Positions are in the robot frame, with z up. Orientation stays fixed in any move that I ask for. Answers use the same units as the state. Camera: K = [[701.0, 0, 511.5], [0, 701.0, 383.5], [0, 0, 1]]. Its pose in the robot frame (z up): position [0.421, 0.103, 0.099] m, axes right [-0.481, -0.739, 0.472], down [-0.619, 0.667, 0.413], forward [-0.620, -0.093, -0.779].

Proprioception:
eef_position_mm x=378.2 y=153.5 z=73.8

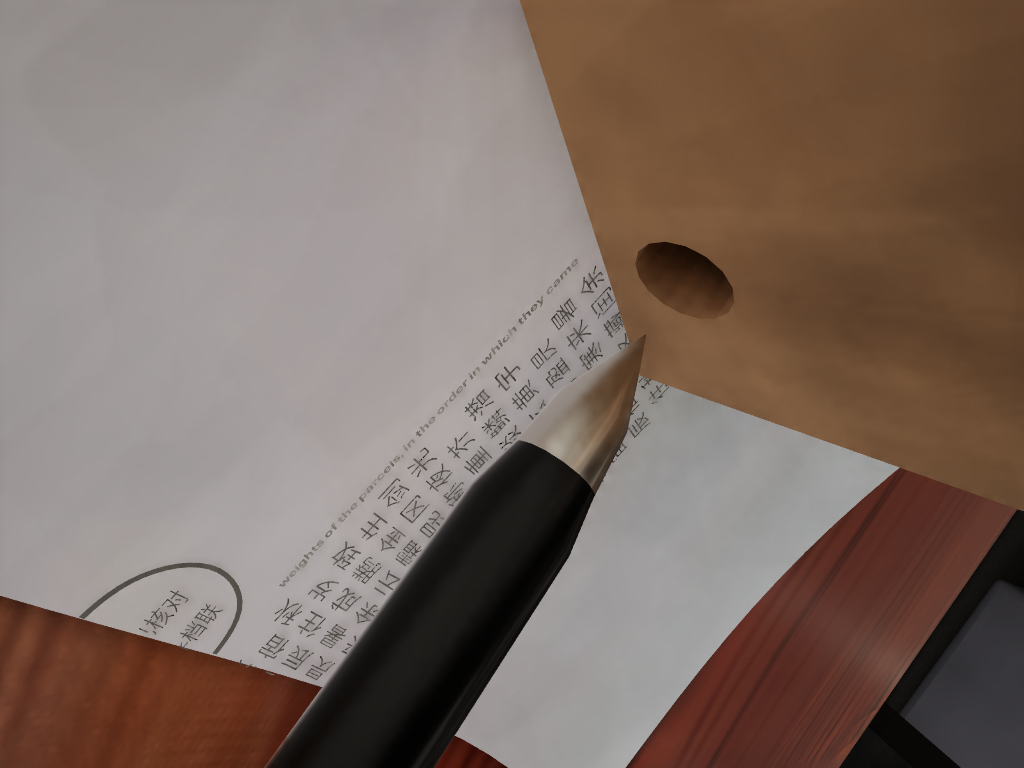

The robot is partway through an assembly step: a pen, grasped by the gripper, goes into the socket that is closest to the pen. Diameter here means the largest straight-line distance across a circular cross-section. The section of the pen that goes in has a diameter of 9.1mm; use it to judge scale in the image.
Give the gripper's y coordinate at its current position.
153.5
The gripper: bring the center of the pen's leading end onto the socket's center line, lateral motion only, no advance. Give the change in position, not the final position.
x=0.2 y=-0.1 z=0.4
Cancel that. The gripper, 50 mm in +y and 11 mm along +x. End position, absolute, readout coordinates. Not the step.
x=389.2 y=203.5 z=73.8
